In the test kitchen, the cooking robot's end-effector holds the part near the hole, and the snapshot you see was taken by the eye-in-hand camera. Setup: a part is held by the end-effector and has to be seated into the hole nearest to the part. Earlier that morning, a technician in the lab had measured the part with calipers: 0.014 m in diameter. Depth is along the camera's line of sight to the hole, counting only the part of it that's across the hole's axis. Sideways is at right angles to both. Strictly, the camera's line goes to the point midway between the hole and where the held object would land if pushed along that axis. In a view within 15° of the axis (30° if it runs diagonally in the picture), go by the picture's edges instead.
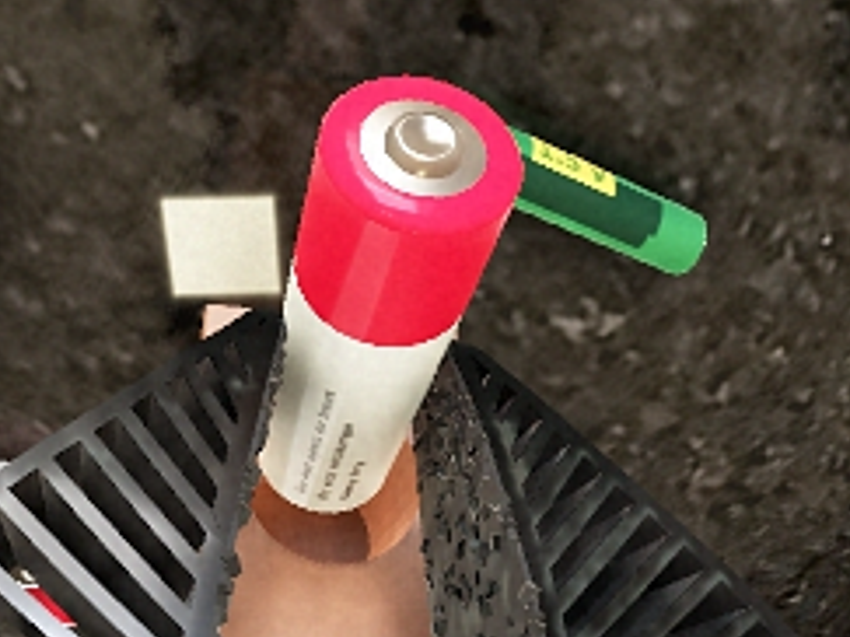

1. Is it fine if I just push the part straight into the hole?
Not yet. Tilt the part's back end 4 deg right and 5 deg closer to the camera, pivoting on its leading end. Shift the part 2 mm right. Then push it straight in.
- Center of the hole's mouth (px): (334, 478)
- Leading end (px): (324, 452)
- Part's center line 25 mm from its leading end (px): (363, 332)
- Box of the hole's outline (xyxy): [245, 396, 422, 564]
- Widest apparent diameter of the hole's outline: 179 px
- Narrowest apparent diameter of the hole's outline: 164 px
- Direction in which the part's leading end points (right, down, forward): [-0.22, 0.69, 0.69]
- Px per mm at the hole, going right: 9.2
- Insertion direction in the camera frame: [-0.25, 0.61, 0.76]
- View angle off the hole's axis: 19 deg
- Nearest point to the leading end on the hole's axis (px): (341, 467)
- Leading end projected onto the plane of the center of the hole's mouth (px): (318, 464)
